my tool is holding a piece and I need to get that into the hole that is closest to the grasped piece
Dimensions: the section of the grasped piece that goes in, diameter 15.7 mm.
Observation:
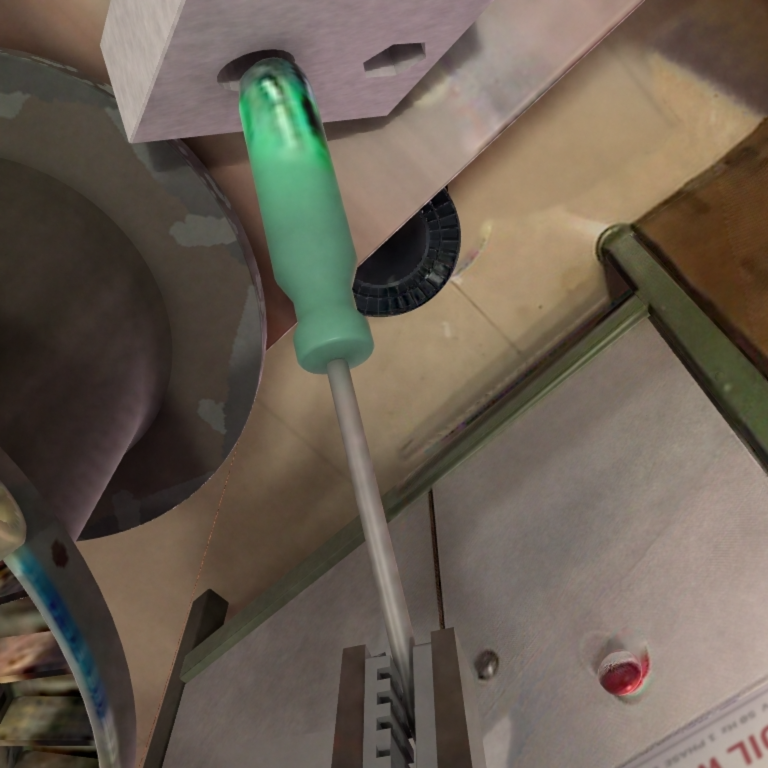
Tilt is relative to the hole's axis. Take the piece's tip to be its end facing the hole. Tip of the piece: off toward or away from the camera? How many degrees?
Away, 19°

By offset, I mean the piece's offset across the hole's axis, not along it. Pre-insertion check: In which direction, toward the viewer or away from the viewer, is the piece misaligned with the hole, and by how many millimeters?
Toward the viewer, 2.9 mm

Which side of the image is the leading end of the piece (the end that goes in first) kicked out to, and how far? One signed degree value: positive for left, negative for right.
-3°

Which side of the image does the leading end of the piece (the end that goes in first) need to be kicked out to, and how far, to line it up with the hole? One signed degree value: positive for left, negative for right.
3°

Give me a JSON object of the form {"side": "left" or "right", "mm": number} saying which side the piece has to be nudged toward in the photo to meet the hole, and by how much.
{"side": "left", "mm": 2.6}
